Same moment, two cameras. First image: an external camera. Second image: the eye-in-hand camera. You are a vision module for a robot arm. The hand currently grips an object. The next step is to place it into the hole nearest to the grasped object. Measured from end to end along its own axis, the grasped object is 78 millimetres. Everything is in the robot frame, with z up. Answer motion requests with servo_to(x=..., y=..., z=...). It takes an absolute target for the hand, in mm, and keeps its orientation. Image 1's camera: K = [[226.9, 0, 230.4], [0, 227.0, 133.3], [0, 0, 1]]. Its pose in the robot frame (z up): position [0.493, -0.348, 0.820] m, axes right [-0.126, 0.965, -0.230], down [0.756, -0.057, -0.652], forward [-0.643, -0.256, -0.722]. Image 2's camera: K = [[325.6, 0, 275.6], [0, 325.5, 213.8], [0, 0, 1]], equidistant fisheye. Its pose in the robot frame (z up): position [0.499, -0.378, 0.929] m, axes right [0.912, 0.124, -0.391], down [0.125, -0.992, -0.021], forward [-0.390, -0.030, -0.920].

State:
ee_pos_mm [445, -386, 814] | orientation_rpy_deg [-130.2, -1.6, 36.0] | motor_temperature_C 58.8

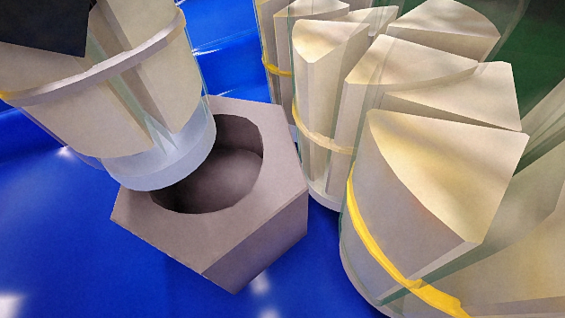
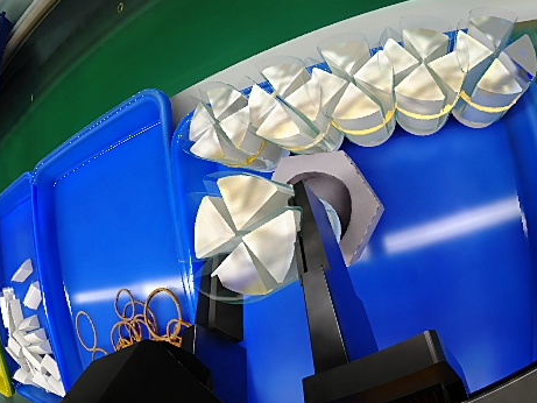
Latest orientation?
[-130.2, -1.6, 36.0]
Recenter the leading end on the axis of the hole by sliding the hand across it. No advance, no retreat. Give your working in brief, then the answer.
Now at [445, -386, 814]
Move by [-1, 11, 0]
x: 445 - 1 = 444
y: -386 + 11 = -375
z: 814 + 0 = 814
Answer: servo_to(x=444, y=-375, z=814)
